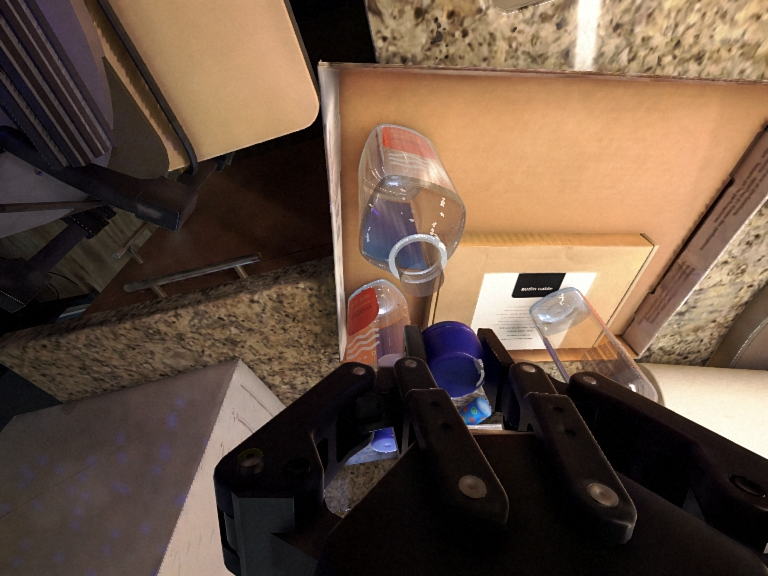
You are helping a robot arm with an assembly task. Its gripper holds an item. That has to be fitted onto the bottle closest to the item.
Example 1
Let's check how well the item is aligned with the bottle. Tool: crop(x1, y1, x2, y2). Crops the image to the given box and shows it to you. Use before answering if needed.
crop(360, 230, 540, 410)
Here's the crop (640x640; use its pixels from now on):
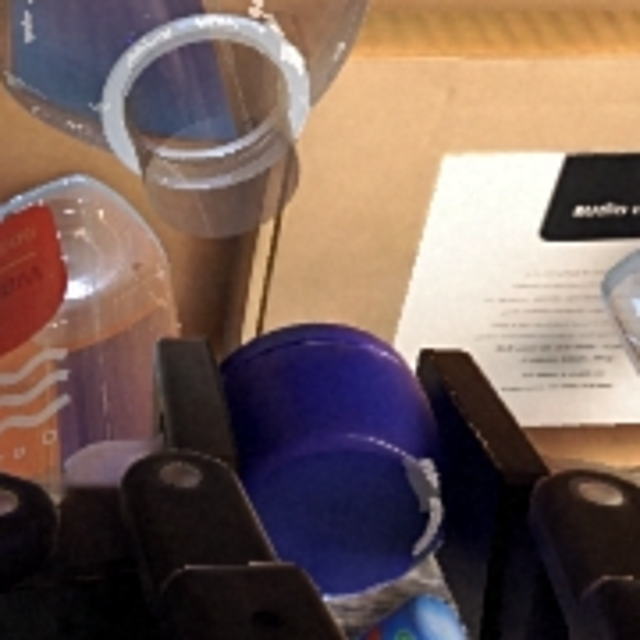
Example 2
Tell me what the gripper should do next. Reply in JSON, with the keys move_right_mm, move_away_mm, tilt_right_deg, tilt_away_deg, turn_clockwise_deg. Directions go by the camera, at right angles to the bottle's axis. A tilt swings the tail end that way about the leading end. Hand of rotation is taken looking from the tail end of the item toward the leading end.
{"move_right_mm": -4.0, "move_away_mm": -15.7, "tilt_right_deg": 1, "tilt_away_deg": 9, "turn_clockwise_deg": 0}
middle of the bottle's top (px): [222, 180]
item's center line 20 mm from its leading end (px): [332, 515]
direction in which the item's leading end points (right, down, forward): [0.00, -0.52, 0.85]
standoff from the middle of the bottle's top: 0.032 m
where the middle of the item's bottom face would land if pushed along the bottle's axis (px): [267, 249]
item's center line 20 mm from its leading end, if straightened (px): [339, 531]
